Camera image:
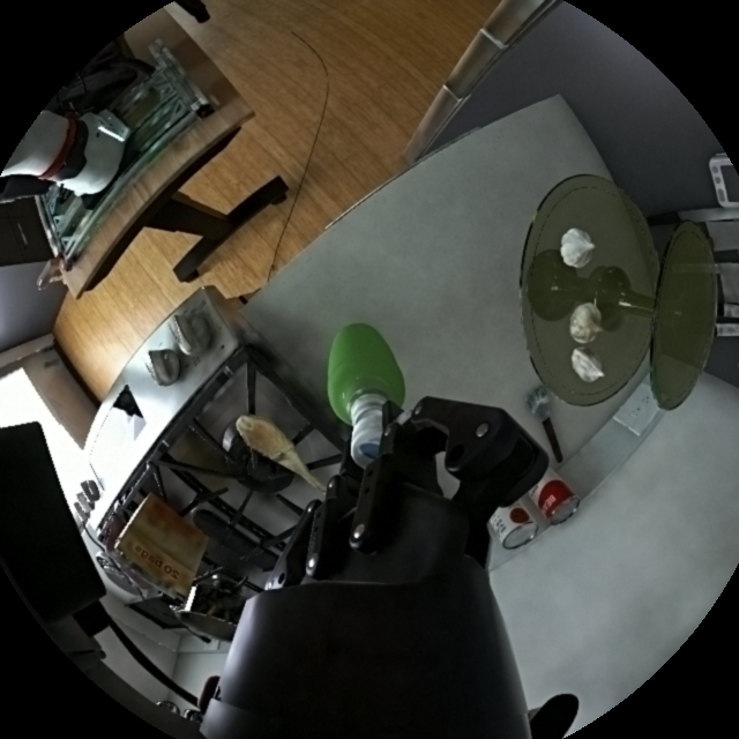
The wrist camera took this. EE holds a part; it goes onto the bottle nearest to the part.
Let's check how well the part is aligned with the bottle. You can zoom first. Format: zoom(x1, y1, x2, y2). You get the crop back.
zoom(330, 390, 450, 510)
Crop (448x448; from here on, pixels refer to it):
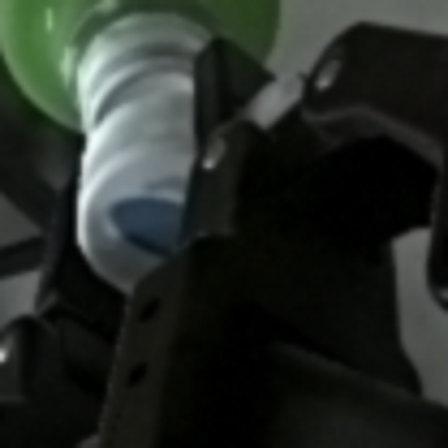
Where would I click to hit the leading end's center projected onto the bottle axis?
[173, 184]
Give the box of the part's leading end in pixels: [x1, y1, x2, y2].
[82, 90, 267, 246]
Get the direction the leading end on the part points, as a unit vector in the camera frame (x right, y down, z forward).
[0.02, -0.32, 0.95]
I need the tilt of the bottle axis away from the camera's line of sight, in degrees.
31°
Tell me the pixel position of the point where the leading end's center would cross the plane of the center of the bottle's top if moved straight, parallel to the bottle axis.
[163, 118]
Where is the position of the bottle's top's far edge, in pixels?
[175, 189]
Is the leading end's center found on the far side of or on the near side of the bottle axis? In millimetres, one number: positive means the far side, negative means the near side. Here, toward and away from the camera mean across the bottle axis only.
-2.3
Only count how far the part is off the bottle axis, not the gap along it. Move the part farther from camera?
Yes
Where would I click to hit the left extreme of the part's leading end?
[84, 185]
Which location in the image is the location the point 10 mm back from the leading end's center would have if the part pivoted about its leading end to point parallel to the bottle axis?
[182, 206]
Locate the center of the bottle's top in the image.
[162, 130]
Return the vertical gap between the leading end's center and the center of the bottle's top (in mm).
17.9 mm
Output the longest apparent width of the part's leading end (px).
185 px
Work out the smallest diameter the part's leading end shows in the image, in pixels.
155 px
